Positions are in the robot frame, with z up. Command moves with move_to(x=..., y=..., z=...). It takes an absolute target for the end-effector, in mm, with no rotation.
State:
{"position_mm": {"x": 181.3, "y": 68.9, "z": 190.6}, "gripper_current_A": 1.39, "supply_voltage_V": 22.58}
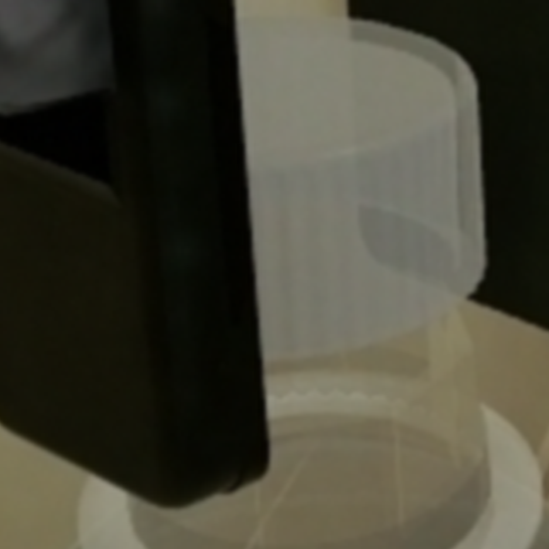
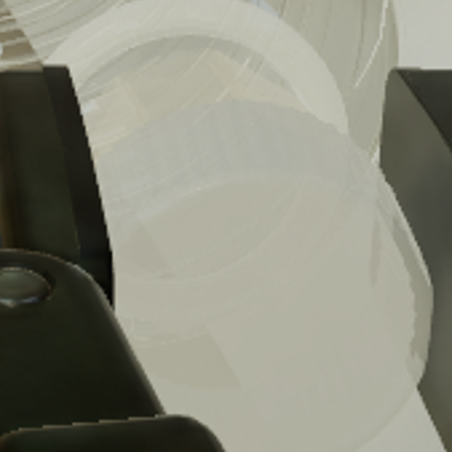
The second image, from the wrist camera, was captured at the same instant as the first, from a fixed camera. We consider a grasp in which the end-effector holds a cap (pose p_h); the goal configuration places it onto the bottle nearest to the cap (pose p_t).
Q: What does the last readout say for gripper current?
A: 1.39 A
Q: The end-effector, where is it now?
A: {"x": 181.3, "y": 68.9, "z": 190.6}
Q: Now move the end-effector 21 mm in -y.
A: move_to(x=181.3, y=47.9, z=190.6)
